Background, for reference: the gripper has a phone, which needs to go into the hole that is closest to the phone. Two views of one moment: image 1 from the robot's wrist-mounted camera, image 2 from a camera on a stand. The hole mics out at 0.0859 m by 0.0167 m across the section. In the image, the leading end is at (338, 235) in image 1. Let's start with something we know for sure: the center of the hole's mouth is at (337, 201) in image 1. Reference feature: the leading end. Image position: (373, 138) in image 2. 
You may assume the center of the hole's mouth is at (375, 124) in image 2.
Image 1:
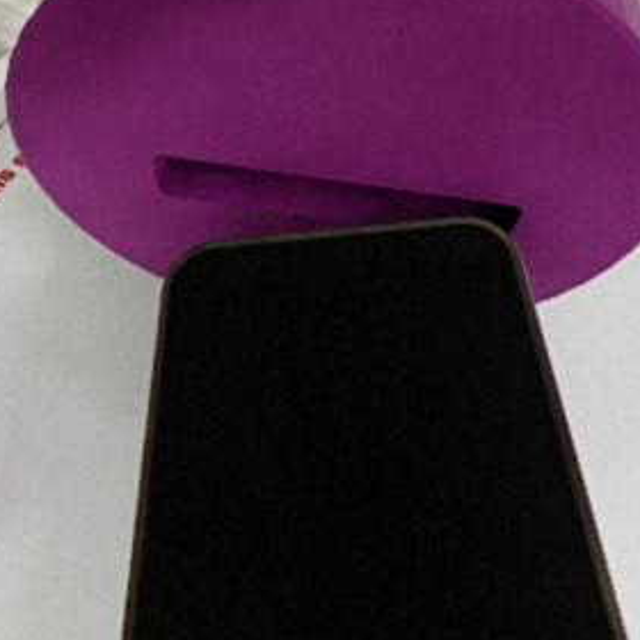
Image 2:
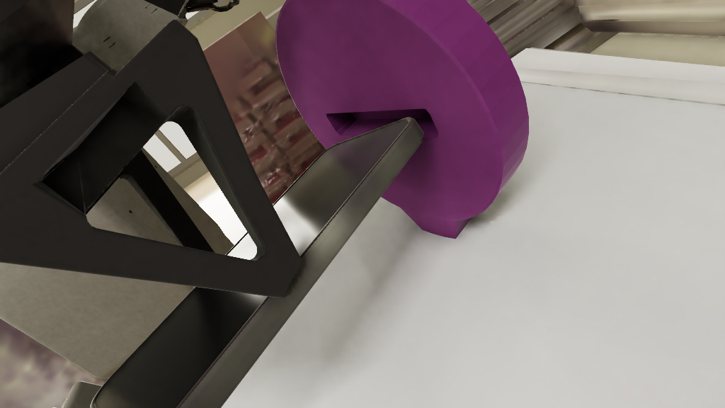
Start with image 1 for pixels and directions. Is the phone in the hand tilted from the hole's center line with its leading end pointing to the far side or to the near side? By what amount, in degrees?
far side, 1°

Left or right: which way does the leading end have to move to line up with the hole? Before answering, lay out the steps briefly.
Leading end at (338, 235), hole at (337, 201)
Gap along the axis ≈ 6.4 mm
Pushed straight in, it lands at (341, 212)
Its miss has a component of 5.4 px right
Scale that way ≈ 4.18 px/mm
Offset = 5.4 / 4.18 = 1.3 mm
Final answer: left

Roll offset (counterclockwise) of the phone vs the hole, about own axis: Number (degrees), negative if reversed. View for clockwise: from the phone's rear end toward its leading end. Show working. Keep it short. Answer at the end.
Across its leading end, its midline runs from (197, 249) to (479, 221)
Matched to the hole, that would run from (193, 236) to (475, 234)
So it's rolled about 10° counterclockwise
Final answer: 10

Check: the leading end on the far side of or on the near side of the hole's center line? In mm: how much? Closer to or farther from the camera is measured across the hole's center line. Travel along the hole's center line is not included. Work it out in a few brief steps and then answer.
Image 1: leading end at (338, 235), hole at (337, 201)
Image 2: leading end at (373, 138), hole at (375, 124)
Let g be the gap along the axis, d the offset away from image 1's camera, and s the offset to the right in image 1
s ≈ 1.3 mm
In image 1 it looks 7.9 mm out along the axis: 0.84 g + 0.55 d = 7.9
In image 2 it looks 4.8 mm across the axis (down is positive): 0.92 d + 0.4 s = 4.8
Solving: g = 6.4 mm, d = 4.7 mm
Final answer: far side, 4.7 mm

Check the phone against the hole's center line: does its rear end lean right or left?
right

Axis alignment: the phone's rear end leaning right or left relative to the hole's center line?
right
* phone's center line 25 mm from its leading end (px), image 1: (347, 337)
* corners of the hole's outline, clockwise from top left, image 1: (151, 153), (526, 207), (503, 243), (159, 195)
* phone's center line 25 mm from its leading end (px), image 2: (348, 167)
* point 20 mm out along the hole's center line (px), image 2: (351, 147)
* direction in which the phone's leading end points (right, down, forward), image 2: [0.53, -0.68, 0.50]
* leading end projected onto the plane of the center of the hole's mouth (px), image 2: (380, 131)
